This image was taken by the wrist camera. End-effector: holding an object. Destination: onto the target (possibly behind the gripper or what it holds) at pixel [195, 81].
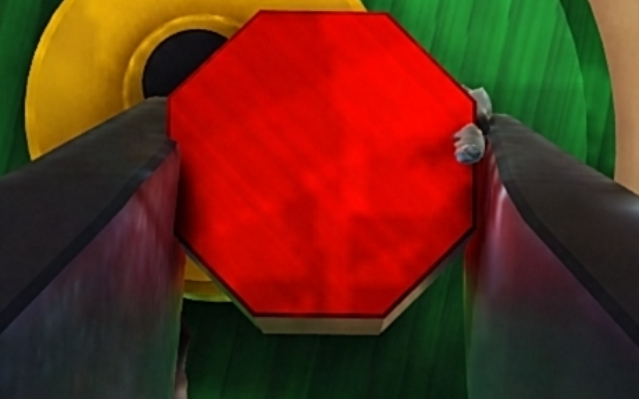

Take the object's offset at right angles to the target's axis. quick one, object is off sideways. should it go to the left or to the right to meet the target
to the left
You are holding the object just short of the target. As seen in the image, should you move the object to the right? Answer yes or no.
No
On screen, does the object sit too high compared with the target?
No
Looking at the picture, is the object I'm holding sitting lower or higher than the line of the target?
lower
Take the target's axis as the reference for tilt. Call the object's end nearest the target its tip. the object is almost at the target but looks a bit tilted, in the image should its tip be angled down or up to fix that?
its tip should be angled up.
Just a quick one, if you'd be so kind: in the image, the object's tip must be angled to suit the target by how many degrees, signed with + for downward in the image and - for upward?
-2.2°
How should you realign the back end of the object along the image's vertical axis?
Tilt it down
